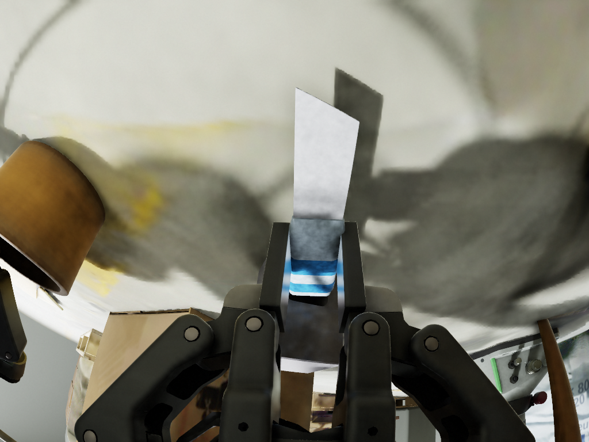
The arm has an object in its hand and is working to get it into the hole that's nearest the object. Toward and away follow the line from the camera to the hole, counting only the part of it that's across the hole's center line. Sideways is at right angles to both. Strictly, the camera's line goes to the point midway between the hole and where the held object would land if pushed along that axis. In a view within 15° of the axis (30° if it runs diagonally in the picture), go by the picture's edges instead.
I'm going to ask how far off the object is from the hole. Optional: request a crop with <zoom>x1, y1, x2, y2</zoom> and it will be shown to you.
<zoom>220, 110, 490, 380</zoom>
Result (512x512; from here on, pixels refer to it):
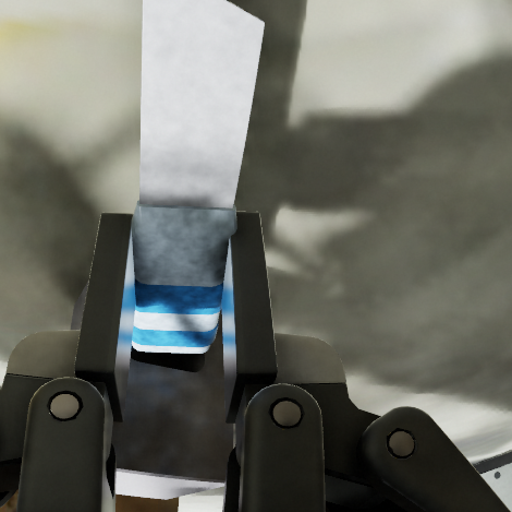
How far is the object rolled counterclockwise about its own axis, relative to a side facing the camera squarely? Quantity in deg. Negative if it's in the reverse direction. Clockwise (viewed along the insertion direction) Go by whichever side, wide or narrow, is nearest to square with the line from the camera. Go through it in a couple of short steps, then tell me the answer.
Across its leading end, its midline runs from [134, 344] to [206, 347]
Square to the camera, that would run from [134, 341] to [206, 349]
So it's rolled about 5° counterclockwise
Final answer: 5
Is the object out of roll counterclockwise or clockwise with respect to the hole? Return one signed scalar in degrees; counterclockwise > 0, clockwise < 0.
1
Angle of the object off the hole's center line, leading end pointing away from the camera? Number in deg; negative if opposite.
8
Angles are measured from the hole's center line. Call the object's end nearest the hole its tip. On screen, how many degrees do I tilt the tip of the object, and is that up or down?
19°, up
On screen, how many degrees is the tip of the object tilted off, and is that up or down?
19°, down
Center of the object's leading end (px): [170, 346]
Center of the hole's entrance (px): [166, 352]
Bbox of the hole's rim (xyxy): [125, 331, 204, 372]
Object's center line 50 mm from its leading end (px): [185, 216]
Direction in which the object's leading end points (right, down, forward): [-0.01, 0.71, 0.71]
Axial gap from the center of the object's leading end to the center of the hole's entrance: 3.7 mm
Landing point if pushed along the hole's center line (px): [165, 350]
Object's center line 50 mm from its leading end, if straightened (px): [271, 252]
